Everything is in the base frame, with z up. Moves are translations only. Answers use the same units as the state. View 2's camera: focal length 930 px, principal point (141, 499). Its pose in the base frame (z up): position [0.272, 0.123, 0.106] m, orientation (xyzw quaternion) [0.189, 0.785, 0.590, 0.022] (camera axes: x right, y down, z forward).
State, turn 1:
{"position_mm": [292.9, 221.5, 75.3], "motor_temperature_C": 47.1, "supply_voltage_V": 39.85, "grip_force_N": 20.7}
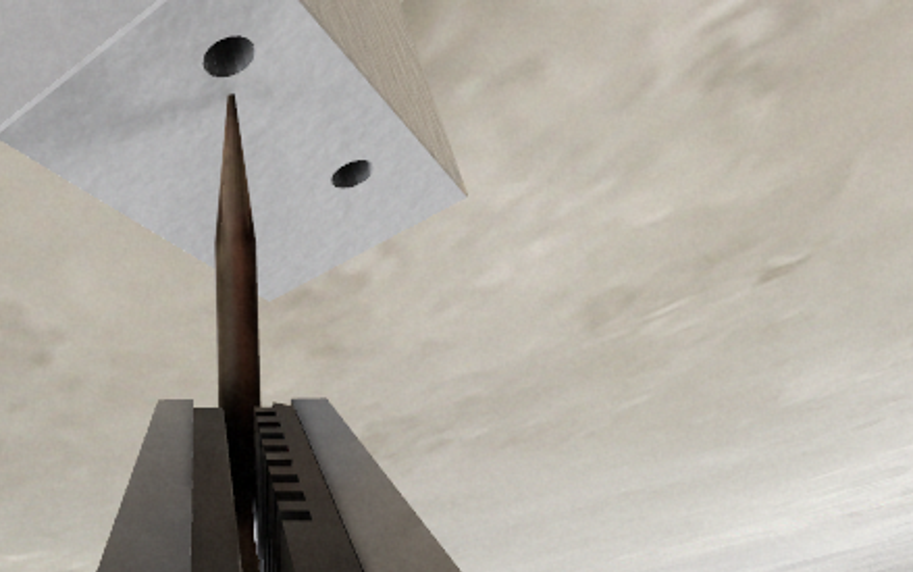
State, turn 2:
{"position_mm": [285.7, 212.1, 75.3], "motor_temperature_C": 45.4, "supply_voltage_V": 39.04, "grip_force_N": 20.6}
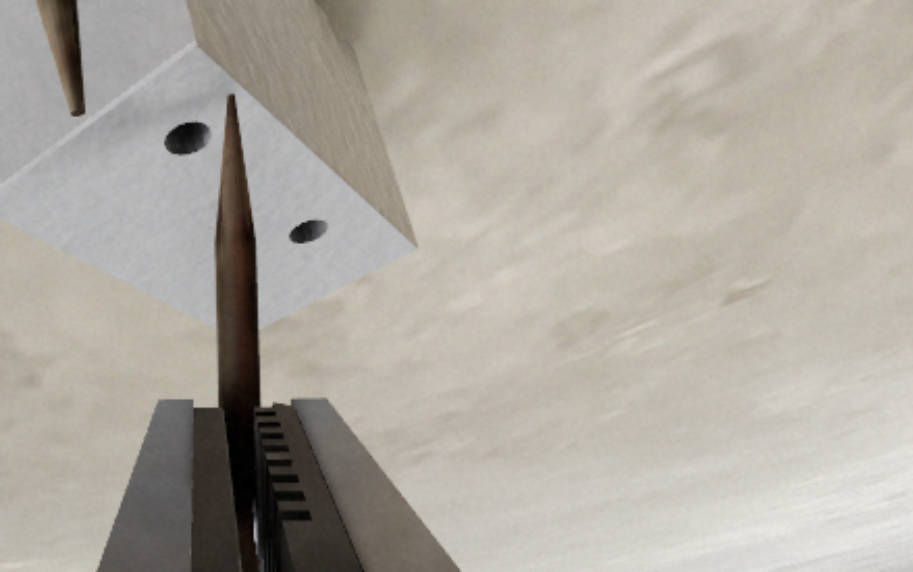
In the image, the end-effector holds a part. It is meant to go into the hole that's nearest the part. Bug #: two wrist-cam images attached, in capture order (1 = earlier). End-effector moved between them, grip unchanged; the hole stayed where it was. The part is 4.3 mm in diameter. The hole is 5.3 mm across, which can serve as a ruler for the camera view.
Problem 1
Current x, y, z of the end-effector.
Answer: [285.7, 212.1, 75.3]
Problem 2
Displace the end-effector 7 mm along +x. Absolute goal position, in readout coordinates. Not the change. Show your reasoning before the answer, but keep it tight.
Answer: Now at [285.7, 212.1, 75.3]
Move by [7.0, 0.0, 0.0]
x: 285.7 + 7.0 = 292.7
y: 212.1 + 0.0 = 212.1
z: 75.3 + 0.0 = 75.3
So: [292.7, 212.1, 75.3]
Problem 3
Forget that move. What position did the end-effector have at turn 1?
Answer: [292.9, 221.5, 75.3]
